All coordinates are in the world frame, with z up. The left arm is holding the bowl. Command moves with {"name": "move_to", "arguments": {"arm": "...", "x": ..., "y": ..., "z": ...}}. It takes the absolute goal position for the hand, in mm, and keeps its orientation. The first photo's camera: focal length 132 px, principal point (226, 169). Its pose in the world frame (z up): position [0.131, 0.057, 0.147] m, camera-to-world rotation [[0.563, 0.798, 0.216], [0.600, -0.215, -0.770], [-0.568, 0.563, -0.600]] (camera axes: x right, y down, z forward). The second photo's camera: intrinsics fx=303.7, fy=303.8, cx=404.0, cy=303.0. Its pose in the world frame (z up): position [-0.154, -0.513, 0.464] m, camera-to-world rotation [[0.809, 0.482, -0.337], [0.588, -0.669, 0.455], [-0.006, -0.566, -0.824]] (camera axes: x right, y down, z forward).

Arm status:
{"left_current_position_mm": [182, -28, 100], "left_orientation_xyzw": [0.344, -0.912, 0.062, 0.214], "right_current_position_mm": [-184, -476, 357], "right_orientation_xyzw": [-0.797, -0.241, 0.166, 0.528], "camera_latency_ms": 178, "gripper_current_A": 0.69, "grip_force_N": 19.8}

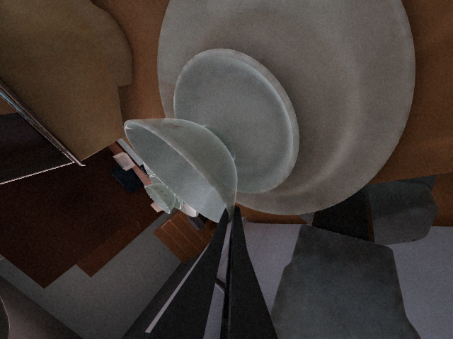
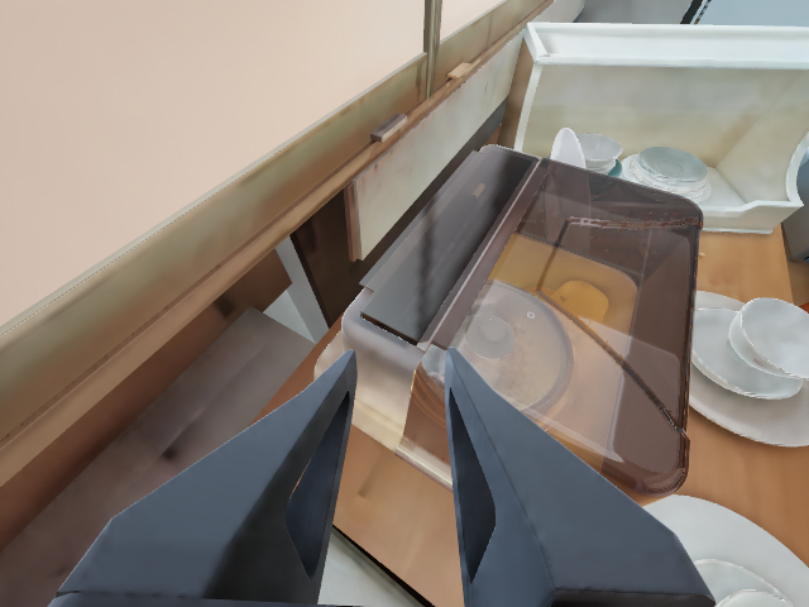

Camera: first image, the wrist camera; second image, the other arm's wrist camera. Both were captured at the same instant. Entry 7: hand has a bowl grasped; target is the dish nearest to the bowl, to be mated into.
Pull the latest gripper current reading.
0.69 A
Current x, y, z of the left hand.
[182, -28, 100]
